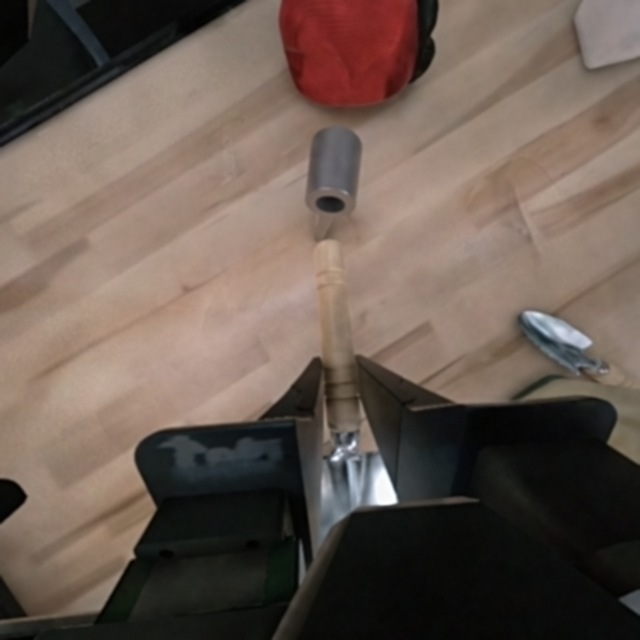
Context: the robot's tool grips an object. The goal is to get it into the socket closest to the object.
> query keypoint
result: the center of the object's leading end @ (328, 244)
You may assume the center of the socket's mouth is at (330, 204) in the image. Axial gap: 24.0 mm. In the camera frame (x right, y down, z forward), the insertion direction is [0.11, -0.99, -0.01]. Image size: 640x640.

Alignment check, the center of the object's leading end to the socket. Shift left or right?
left
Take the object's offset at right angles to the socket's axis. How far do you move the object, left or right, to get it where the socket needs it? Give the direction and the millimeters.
1 mm left
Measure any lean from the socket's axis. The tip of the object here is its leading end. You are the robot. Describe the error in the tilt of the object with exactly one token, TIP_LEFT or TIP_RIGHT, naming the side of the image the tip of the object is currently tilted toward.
TIP_LEFT
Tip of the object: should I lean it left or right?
Right.
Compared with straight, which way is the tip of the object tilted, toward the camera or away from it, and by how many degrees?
Away from the camera, 12°
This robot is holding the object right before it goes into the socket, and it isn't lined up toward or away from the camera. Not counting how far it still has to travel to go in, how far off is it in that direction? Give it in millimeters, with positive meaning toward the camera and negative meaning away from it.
+2 mm
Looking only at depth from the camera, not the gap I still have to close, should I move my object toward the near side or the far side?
Toward the far side.
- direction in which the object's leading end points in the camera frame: [-0.07, -0.98, 0.20]
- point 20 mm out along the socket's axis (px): (326, 239)
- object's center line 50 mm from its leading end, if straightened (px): (318, 331)
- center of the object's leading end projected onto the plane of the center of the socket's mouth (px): (332, 203)
